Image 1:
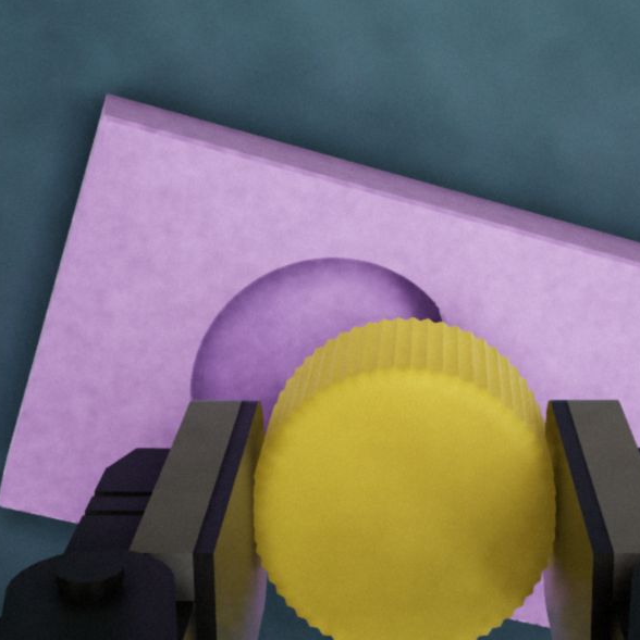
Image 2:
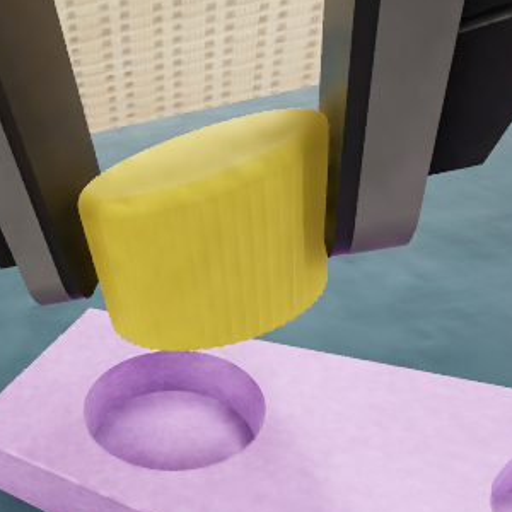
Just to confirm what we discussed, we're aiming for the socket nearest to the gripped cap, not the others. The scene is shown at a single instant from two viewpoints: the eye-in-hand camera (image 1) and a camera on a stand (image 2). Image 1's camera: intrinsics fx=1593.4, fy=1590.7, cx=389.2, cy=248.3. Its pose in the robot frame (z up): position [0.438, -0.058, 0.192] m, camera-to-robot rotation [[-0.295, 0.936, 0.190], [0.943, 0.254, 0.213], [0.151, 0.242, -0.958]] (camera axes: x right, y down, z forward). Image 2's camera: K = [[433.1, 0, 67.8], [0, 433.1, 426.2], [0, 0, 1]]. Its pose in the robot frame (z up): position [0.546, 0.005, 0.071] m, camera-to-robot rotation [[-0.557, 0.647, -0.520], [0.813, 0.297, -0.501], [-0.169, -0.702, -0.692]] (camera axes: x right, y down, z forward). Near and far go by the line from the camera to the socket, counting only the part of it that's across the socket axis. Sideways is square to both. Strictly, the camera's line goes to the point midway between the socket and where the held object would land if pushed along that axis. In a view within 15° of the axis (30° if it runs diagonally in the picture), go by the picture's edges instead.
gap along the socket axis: 21.4 mm
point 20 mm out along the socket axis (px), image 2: (169, 304)
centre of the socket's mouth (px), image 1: (329, 391)
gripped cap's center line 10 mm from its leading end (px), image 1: (405, 486)
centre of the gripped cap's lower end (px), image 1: (407, 452)
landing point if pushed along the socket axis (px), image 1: (377, 386)
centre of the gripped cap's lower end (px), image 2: (209, 294)
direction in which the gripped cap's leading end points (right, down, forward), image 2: [0.33, 0.73, 0.60]
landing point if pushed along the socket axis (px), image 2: (202, 403)
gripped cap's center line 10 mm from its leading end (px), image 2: (199, 225)
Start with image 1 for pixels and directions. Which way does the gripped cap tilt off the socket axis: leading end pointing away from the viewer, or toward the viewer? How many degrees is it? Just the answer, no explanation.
5° away
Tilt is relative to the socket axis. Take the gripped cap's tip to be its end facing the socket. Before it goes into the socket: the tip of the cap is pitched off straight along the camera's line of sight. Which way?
Away from the lens
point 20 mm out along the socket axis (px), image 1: (350, 453)
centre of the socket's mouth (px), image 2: (170, 402)
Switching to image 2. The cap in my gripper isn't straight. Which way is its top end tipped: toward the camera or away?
Away from the camera.
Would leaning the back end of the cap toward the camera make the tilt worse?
No
